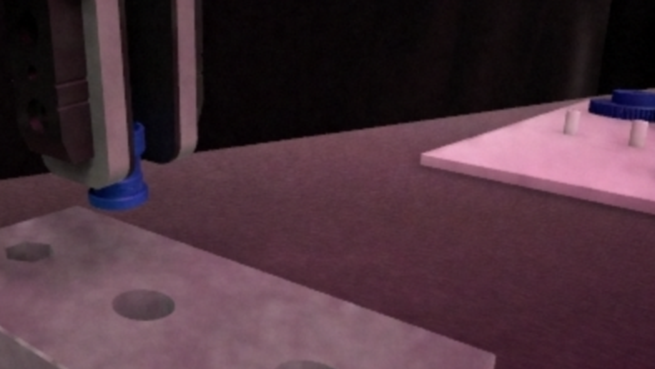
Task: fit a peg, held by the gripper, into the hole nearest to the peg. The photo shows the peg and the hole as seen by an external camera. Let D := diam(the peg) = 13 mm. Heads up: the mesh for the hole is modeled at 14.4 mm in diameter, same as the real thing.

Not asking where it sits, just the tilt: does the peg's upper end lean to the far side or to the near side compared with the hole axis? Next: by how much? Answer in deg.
4° to the near side
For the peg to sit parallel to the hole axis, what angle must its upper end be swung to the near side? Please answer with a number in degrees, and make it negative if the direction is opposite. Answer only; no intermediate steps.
-4
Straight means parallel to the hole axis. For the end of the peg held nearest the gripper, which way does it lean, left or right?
left
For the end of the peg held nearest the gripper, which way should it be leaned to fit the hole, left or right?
right
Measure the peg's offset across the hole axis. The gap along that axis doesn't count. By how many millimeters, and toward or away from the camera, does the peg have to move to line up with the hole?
3 mm away from the camera.
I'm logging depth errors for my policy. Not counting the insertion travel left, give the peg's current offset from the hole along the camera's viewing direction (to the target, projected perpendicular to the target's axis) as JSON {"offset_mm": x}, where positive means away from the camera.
{"offset_mm": -3}
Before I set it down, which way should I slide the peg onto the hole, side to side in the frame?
Right
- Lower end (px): x=118, y=199
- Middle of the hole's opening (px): x=143, y=304
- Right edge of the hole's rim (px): x=175, y=305
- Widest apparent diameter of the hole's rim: 64 px
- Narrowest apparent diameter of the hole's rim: 31 px
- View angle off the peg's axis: 68°
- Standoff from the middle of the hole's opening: 0.026 m
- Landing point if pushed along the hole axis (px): x=116, y=309
